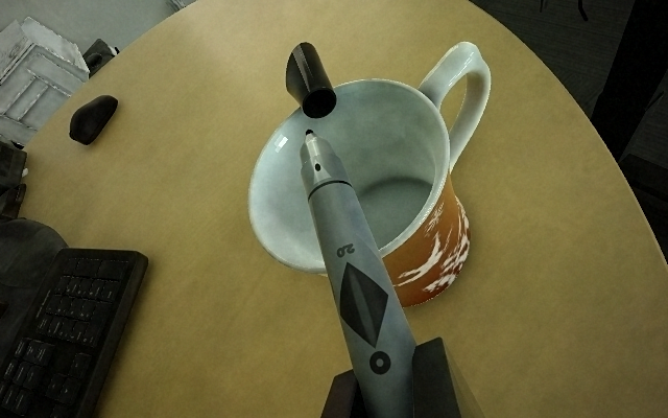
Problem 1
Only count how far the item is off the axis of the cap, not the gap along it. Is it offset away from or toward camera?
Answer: Toward
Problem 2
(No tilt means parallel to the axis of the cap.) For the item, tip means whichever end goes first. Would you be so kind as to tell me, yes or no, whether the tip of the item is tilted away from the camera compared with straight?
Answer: Yes
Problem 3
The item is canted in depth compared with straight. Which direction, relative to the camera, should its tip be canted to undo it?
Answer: Toward the camera
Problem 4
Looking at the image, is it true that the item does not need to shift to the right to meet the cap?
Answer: No
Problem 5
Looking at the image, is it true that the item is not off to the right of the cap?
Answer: Yes
